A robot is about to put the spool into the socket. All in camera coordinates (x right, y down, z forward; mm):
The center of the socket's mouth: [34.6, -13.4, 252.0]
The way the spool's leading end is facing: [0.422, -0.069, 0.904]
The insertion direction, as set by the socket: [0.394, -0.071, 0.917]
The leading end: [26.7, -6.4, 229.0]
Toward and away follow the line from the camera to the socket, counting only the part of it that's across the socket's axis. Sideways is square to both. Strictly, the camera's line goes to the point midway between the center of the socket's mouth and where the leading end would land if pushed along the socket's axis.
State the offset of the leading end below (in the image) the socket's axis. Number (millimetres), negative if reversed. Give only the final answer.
5

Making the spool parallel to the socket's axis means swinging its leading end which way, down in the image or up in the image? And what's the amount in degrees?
0°

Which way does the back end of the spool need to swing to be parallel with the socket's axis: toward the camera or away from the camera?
toward

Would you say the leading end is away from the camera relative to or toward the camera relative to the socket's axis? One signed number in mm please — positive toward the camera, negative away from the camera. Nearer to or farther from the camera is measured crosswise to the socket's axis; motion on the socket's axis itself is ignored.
1
